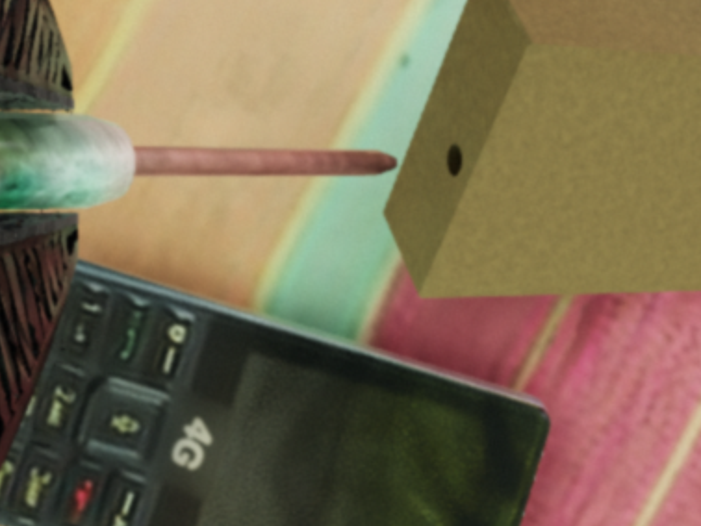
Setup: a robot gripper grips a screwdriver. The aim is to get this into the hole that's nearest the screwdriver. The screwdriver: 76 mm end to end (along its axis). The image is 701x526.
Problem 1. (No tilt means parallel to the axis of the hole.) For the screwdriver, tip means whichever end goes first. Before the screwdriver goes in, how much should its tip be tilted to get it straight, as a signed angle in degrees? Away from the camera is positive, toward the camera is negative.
-22°
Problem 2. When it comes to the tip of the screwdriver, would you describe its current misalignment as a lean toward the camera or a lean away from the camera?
Away
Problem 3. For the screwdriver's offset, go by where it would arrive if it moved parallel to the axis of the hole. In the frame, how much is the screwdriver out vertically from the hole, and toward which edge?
0.7 mm, toward the bottom edge
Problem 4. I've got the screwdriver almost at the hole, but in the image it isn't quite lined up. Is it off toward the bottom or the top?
bottom
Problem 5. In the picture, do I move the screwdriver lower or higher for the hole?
Move it higher in the picture.
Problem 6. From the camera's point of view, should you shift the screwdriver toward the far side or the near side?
The near side
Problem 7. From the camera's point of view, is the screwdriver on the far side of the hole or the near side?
The far side
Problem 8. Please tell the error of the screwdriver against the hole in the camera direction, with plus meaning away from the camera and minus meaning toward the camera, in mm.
+7.9 mm
